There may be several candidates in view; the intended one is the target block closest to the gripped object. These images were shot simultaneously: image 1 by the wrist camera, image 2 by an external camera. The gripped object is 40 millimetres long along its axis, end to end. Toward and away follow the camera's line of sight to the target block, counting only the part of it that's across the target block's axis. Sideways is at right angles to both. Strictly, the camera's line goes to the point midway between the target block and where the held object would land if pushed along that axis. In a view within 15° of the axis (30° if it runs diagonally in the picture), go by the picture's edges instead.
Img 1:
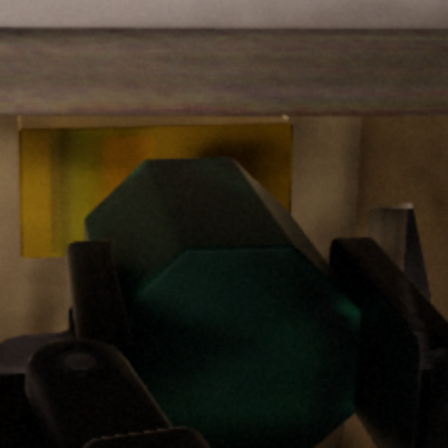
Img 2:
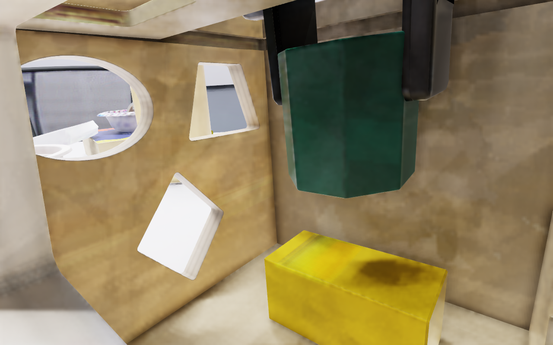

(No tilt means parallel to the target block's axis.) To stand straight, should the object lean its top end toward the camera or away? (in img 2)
away
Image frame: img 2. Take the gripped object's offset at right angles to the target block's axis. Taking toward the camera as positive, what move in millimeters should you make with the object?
-2.0 mm
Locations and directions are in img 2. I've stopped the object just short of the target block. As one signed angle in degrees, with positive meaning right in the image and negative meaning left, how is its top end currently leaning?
-2°
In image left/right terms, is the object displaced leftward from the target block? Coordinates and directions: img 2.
Yes
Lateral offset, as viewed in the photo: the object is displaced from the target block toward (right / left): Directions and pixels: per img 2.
Left
